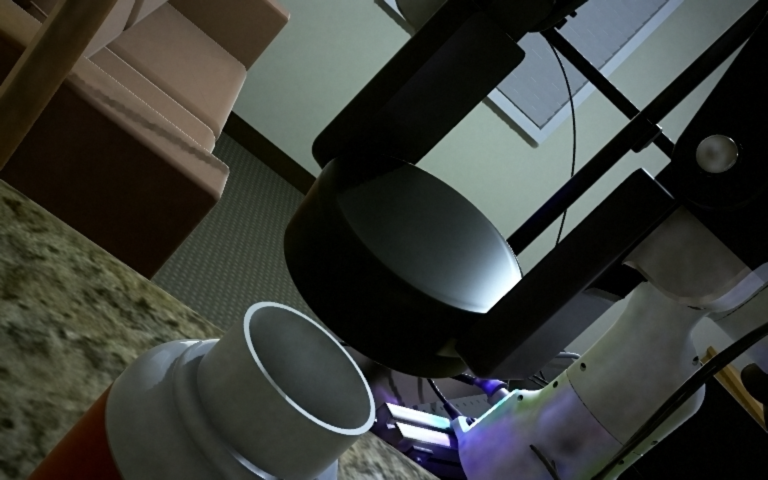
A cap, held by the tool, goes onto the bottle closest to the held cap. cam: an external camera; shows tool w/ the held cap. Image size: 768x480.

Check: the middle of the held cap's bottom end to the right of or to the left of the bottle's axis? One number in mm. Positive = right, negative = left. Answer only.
-0.5

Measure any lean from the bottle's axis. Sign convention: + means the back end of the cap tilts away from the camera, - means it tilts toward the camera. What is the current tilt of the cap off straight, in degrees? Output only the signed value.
-14

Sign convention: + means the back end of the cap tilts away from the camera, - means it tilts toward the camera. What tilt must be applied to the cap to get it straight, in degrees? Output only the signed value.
+14

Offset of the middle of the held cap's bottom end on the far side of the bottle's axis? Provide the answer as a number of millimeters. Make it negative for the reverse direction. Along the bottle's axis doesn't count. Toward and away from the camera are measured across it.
-4.2

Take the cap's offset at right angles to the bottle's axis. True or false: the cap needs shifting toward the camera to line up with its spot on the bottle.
False

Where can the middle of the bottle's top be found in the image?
(311, 364)

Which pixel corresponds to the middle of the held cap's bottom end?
(385, 286)

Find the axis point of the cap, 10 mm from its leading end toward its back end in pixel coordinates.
(416, 246)

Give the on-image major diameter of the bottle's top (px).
170 px

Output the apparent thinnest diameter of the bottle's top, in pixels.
78 px

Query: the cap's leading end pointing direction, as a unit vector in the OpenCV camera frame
[-0.52, 0.70, 0.50]

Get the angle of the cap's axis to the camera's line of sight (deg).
58°

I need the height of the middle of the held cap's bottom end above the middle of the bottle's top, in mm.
22.5 mm

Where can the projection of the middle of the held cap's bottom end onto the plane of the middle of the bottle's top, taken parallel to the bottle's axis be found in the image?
(302, 370)
